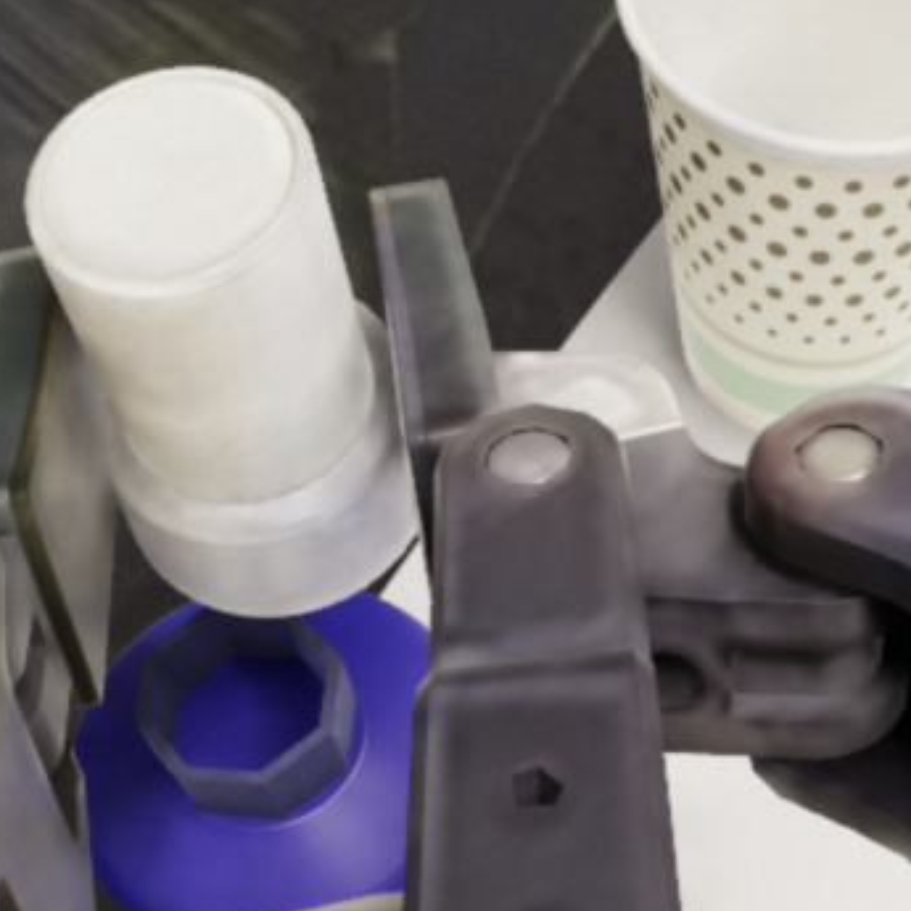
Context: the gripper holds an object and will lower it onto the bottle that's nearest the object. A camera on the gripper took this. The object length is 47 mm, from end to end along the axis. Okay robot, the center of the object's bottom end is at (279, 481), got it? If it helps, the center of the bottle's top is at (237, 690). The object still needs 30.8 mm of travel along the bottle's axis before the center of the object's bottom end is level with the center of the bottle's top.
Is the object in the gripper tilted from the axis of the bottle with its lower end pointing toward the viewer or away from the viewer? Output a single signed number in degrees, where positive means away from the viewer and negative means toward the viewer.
3

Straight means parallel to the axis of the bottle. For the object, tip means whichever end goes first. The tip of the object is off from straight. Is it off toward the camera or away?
away

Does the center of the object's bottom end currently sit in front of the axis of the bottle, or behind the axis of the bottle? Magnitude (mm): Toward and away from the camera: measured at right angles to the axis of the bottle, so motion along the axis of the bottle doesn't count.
Behind, 3.5 mm

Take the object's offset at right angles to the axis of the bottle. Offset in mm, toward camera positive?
-3.5 mm

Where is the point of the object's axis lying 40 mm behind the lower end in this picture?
(188, 227)

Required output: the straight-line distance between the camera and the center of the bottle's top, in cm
17.8 cm

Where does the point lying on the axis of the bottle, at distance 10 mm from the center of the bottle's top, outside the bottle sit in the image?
(218, 652)

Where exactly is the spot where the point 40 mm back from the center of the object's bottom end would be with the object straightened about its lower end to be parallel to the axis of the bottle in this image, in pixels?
(184, 209)

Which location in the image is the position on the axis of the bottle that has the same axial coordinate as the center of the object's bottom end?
(171, 559)

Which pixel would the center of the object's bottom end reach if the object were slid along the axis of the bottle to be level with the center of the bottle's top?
(328, 622)

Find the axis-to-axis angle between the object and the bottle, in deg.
3°
